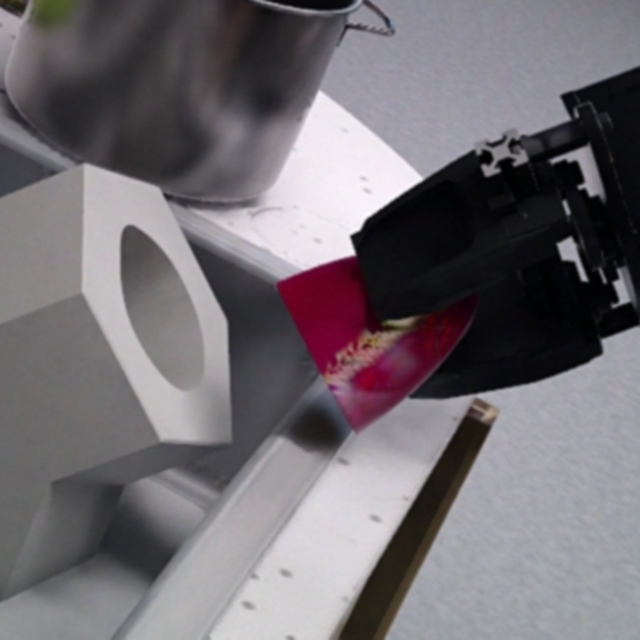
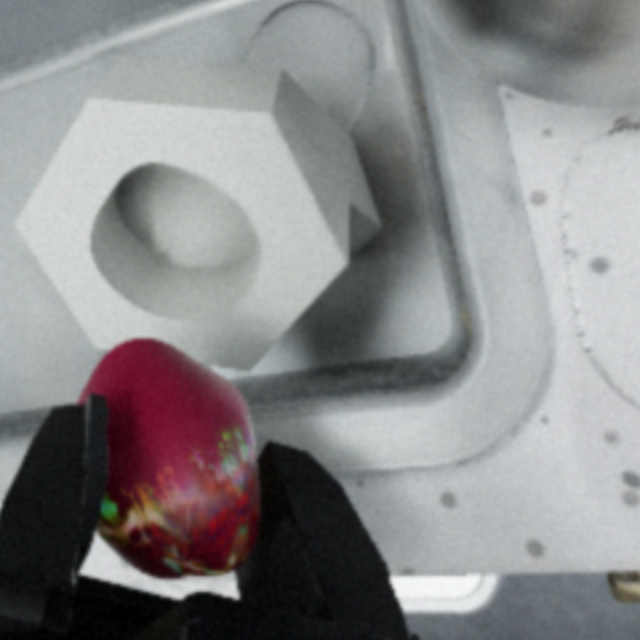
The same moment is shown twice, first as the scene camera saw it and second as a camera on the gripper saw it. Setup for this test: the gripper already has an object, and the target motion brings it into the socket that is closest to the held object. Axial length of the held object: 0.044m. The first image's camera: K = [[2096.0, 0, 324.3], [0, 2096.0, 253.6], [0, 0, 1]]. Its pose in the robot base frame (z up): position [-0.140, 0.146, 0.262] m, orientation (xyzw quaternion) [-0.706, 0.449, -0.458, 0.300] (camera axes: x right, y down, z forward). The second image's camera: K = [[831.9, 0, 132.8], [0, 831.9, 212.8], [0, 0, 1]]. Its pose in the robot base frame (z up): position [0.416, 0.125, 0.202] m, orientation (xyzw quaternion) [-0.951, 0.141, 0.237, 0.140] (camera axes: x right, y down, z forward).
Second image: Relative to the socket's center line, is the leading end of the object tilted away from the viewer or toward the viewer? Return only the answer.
away
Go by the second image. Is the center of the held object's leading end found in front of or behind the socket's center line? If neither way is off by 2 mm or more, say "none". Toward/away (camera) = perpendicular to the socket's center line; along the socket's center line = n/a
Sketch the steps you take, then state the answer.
The second image: leading end at [159, 421], socket at [173, 244]
The first image: leading end at [316, 359], socket at [161, 307]
Let g be the gap along the axis, d the offset away from the second image's camera, and s the offset to the right in the second image
s ≈ 9.7 mm
In the second image it looks 38.7 mm out along the axis: 0.54 g + 0.84 d - 0.04 s = 38.7
In the first image it looks 31.3 mm out along the axis: 0.92 g - 0.18 d + 0.34 s = 31.3
Solving: g = 35.1 mm, d = 24.0 mm
Answer: behind
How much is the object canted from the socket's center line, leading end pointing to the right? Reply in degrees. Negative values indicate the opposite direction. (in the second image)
-12
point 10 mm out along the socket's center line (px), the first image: [195, 294]
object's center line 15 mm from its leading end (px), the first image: [369, 330]
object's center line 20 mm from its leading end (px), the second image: [166, 475]
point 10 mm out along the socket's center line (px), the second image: [166, 266]
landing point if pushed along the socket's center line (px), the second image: [185, 330]
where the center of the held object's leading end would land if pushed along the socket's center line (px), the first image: [194, 403]
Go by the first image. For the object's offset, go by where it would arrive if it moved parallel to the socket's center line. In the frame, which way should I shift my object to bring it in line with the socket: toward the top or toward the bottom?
top
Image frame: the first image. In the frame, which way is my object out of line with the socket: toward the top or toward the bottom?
bottom
